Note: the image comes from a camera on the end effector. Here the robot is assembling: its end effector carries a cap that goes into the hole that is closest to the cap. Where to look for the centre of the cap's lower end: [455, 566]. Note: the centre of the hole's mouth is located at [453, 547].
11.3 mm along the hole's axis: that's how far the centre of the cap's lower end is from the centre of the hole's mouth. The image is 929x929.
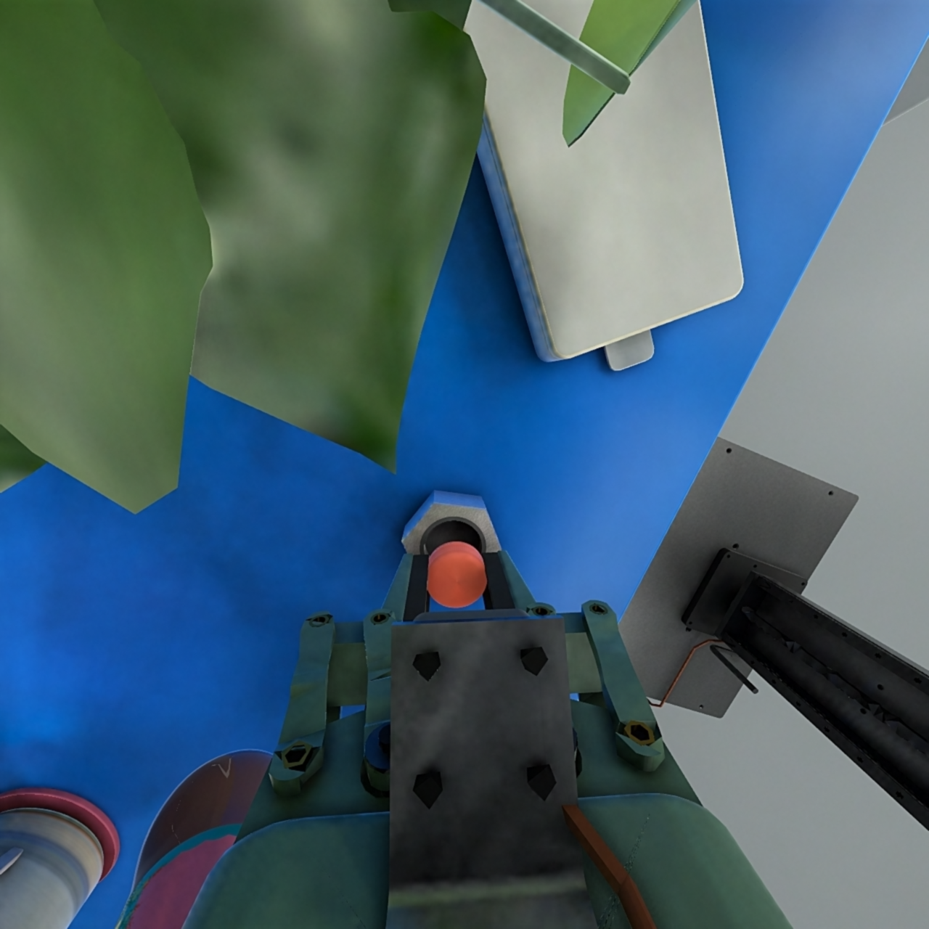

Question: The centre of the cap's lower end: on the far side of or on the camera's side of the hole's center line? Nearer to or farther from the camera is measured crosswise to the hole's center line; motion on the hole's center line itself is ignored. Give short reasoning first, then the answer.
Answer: Leading end at [455, 566], hole at [453, 547]
Gap along the axis ≈ 11.3 mm
Pushed straight in, it lands at [454, 555]
Its miss has a component of 8.1 px away from the camera
Scale that way ≈ 1.78 px/mm
Offset = 8.1 / 1.78 = 4.6 mm
Answer: Far side

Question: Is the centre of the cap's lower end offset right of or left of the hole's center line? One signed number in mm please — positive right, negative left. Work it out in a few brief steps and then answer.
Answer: Leading end at [455, 566], hole at [453, 547]
Gap along the axis ≈ 11.3 mm
Pushed straight in, it lands at [454, 555]
Its miss has a component of 0.6 px right
Scale that way ≈ 1.94 px/mm
Offset = 0.6 / 1.94 = 0.3 mm
Answer: 0.3

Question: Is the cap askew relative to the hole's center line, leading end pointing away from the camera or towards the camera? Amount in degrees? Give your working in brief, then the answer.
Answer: Leading end at [455, 566]
10 mm back along its center line: [456, 576]
If it were straight, that would be at [456, 577]
The difference has a component of 0.3 px towards the camera
At about 1.96 px/mm, that's 0.3 / 1.96 = 0.2 mm
Its rear end leans asin(0.2 / 10) = 1° that way, so its leading end points away from the camera
Answer: 1° away

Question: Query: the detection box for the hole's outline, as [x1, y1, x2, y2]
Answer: [424, 520, 481, 574]

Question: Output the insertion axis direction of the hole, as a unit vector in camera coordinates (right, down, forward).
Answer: [-0.06, -0.22, 0.97]

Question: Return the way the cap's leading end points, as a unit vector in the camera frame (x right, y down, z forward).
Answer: [-0.08, -0.20, 0.98]
